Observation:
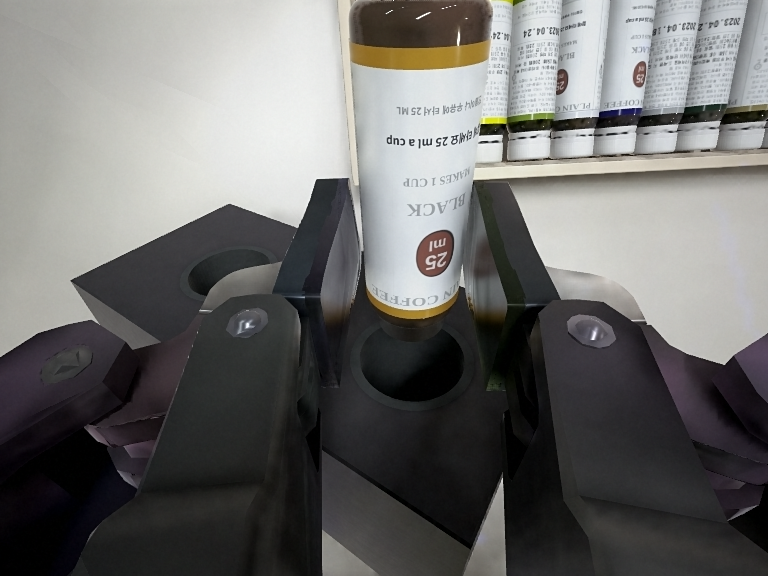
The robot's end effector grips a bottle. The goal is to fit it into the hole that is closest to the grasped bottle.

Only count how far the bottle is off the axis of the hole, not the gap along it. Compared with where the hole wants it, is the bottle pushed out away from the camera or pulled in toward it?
Pushed out
